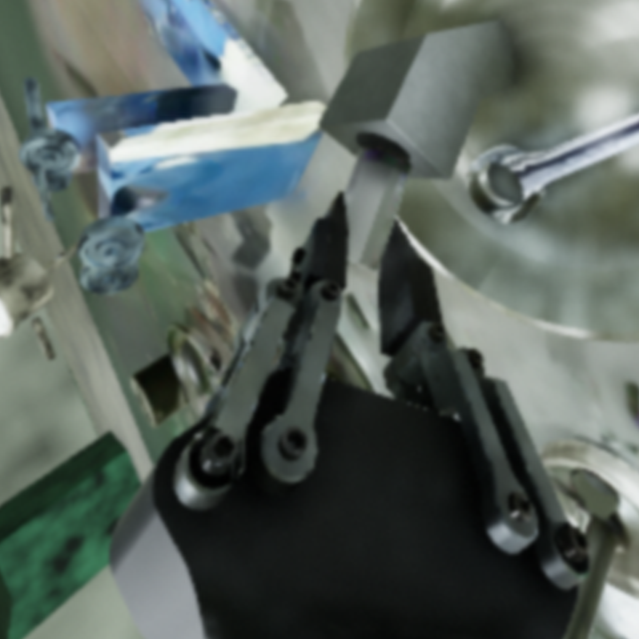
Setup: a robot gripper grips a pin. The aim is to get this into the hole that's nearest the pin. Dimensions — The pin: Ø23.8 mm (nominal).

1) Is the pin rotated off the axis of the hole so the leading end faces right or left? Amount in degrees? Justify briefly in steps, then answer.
Leading end at (386, 157)
30 mm back along its center line: (363, 222)
If it were straight, that would be at (358, 219)
The difference has a component of 5.3 px right
At about 2.44 px/mm, that's 5.3 / 2.44 = 2.2 mm
Its rear end leans asin(2.2 / 30) = 4° that way, so its leading end points left
Answer: Left, 4°
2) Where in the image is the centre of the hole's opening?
(382, 148)
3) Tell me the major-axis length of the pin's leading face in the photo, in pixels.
55 px
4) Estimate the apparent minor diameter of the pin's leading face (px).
17 px
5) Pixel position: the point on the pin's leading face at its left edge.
(361, 147)
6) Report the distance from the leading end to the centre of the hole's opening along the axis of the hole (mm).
2.9 mm
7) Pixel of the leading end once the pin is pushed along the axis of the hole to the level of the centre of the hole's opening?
(389, 151)
